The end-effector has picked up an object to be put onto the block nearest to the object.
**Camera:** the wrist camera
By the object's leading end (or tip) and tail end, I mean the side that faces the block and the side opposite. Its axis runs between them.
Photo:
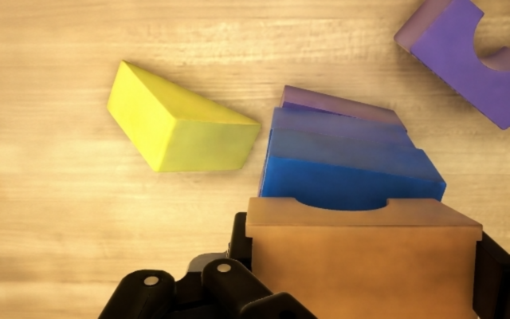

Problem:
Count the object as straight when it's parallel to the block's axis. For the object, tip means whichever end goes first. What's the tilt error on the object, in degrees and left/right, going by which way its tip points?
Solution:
6.9° left
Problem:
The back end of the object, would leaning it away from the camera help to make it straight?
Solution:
Yes
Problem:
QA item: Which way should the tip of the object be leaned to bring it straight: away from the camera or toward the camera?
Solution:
The tip should be leaned 15.0° toward the camera.
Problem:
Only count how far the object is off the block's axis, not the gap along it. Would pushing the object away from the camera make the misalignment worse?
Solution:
No
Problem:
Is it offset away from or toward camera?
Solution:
Toward
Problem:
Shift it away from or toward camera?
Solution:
Away
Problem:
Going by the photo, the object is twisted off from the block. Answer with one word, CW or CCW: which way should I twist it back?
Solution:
CW
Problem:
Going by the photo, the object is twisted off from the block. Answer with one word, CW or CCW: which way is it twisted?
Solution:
CCW
